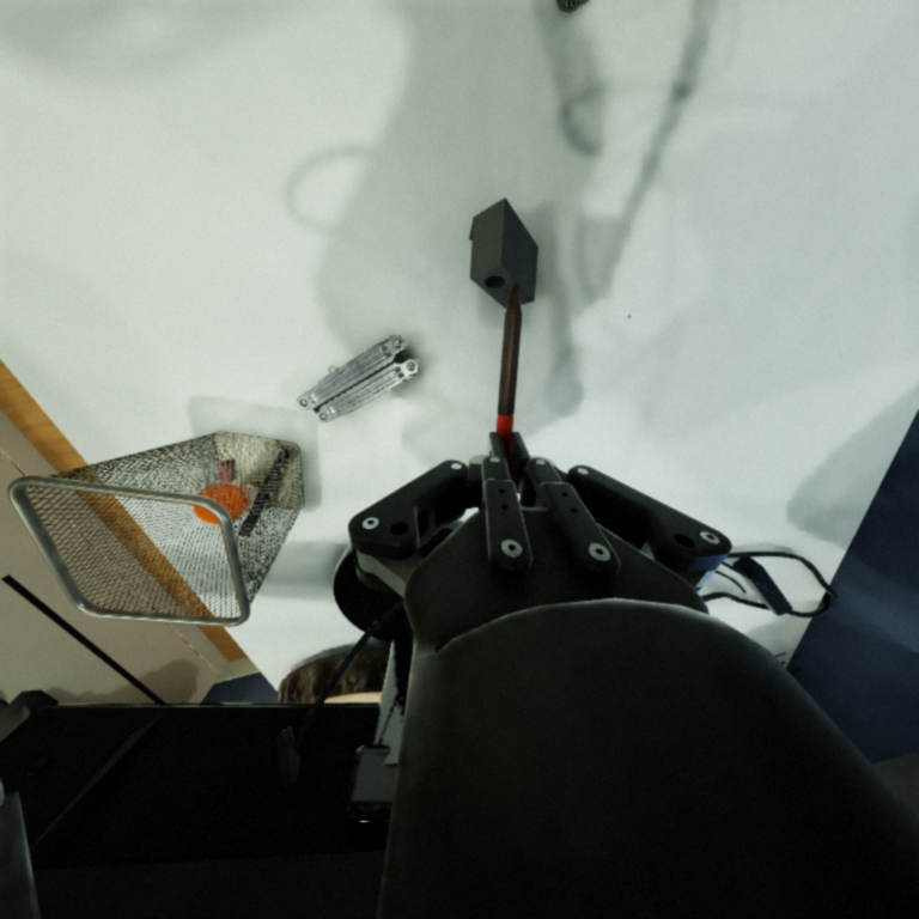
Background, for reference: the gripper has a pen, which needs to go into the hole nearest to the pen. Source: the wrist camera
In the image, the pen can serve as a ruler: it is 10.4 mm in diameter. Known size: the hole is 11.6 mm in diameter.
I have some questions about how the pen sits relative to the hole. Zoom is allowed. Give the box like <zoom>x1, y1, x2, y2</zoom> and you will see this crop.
<zoom>460, 240, 580, 360</zoom>
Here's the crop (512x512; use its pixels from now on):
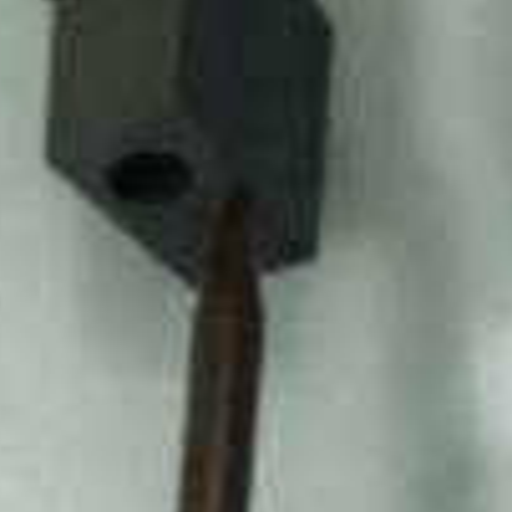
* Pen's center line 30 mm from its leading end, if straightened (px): (223, 412)

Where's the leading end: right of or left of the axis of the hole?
Right

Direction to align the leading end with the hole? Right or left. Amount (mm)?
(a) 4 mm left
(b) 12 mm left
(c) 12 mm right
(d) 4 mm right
b
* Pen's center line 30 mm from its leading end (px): (220, 421)
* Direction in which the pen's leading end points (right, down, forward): [0.05, -0.98, -0.18]
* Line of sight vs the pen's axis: 67 deg

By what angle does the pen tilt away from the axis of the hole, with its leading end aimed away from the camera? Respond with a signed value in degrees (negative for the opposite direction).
-7

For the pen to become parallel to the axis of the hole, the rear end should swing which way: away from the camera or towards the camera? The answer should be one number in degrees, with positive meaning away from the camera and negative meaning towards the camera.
-7
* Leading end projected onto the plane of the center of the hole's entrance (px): (239, 177)
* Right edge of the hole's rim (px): (193, 178)
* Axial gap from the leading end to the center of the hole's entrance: 1 mm
